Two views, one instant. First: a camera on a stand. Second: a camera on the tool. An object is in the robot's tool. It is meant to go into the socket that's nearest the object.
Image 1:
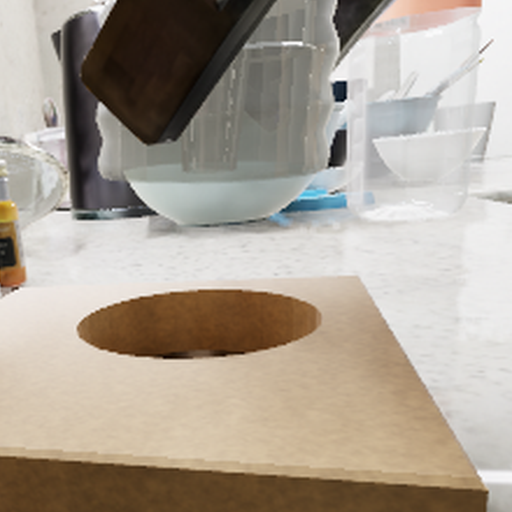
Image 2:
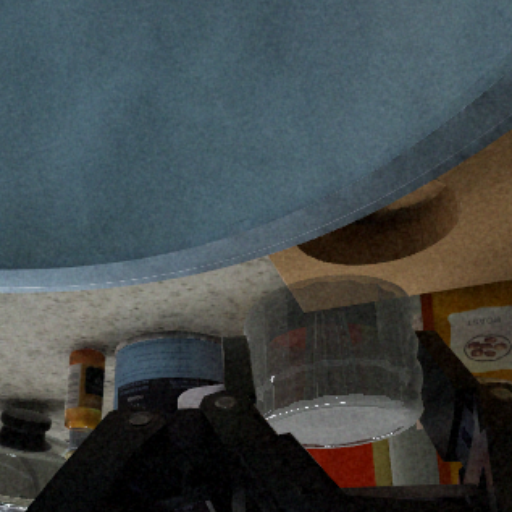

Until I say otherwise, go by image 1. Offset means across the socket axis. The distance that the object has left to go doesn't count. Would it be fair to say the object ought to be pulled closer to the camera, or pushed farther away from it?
pulled
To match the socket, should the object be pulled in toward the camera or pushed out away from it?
Pulled in
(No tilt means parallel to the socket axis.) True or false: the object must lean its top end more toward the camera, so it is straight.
False
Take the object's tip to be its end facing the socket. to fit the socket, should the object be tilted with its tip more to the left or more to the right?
right
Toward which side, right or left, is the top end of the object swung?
right
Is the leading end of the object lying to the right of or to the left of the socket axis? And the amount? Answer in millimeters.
right, 4 mm
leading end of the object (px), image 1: [208, 171]
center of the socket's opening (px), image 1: [194, 317]
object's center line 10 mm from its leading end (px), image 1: [209, 124]
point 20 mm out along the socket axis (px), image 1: [189, 223]
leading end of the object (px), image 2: [326, 317]
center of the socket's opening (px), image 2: [374, 225]
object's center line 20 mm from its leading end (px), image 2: [332, 379]
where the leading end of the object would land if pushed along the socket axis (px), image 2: [320, 232]
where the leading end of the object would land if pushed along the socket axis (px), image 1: [213, 298]
